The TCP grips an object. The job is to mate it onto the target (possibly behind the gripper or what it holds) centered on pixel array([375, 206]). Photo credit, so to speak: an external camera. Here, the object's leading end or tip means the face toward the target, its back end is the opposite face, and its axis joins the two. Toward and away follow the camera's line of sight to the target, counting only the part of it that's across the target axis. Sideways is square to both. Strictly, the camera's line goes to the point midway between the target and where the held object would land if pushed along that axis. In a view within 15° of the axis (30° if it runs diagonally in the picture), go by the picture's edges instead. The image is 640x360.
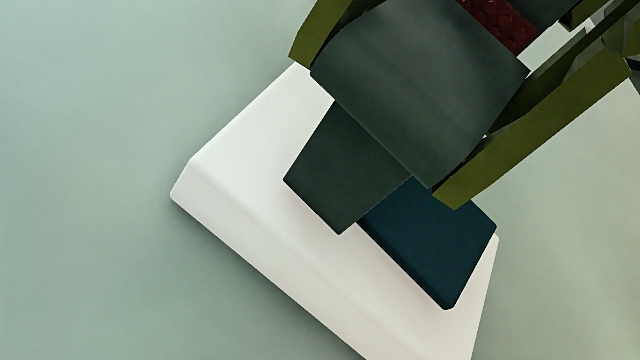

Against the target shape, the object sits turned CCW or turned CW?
CW
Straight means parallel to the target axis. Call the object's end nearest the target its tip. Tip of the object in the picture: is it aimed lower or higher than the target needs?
lower
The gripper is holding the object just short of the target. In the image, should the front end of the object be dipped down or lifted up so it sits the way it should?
up
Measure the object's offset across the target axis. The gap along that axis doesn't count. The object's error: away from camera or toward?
Away from the camera.
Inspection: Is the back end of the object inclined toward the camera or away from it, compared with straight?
The back end is inclined 4.5° toward the camera.
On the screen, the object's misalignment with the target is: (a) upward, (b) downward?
(b) downward
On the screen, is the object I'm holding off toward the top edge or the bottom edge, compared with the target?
bottom
